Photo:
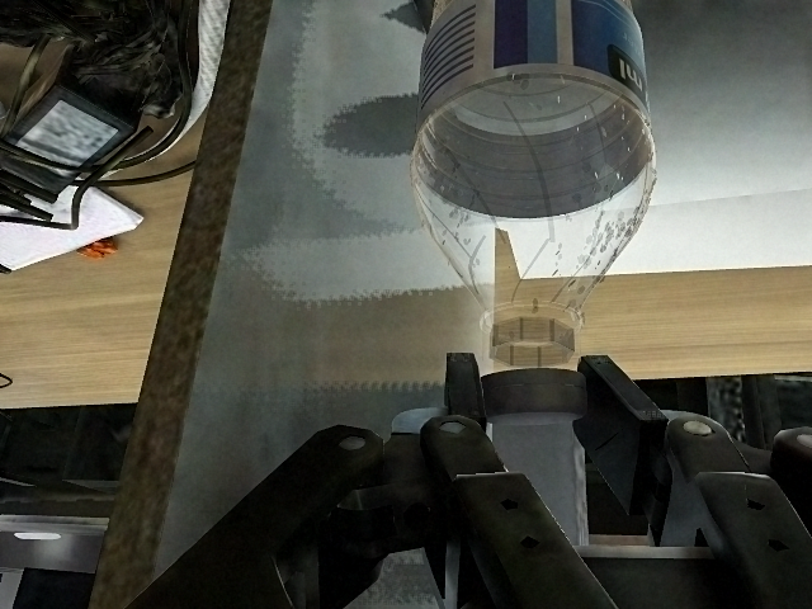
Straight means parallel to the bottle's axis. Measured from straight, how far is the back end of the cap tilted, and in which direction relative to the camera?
7°, away from the camera
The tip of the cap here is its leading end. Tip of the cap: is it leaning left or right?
Left.
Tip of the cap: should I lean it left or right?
Right.
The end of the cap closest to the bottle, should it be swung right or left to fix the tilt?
It should be swung right.
